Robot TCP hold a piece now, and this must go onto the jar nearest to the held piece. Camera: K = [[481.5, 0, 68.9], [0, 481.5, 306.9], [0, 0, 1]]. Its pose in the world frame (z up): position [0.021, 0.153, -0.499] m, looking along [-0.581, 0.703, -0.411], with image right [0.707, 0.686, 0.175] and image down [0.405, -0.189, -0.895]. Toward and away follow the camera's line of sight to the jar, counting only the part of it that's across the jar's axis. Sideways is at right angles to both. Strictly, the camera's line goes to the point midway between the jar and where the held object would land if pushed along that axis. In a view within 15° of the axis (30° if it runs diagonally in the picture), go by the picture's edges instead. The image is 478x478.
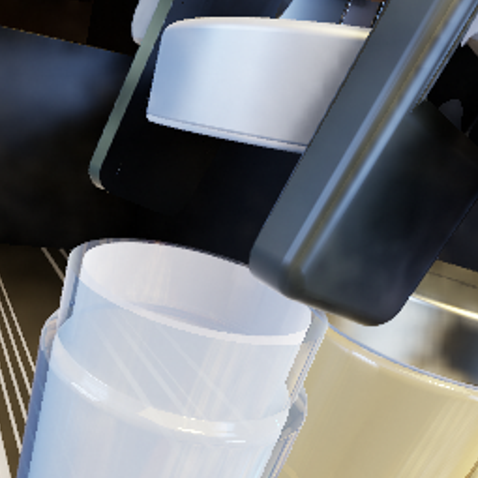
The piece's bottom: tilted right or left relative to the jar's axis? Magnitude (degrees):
Right, 1°
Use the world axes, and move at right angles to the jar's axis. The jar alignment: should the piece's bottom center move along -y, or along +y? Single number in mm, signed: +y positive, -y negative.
-15
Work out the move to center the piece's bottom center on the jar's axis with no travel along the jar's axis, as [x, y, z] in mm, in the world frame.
[-1.3, -14.6, 0.0]
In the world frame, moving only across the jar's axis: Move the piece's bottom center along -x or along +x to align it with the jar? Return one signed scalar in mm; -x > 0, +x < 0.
1
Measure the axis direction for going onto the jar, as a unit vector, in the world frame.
[0.00, 0.00, -1.00]
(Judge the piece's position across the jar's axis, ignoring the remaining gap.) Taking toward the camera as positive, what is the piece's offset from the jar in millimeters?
-13 mm
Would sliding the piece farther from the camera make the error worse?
Yes
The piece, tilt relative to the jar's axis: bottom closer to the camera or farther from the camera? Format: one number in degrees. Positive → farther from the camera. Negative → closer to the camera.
1
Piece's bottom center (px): (286, 142)
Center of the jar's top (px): (173, 344)
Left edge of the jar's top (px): (56, 305)
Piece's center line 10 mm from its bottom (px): (309, 72)
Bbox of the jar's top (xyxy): [49, 290, 308, 428]
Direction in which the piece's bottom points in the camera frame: [-0.15, 0.90, 0.42]
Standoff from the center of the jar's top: 33 mm
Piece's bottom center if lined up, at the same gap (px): (237, 135)
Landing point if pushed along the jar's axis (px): (222, 328)
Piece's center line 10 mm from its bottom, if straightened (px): (311, 72)
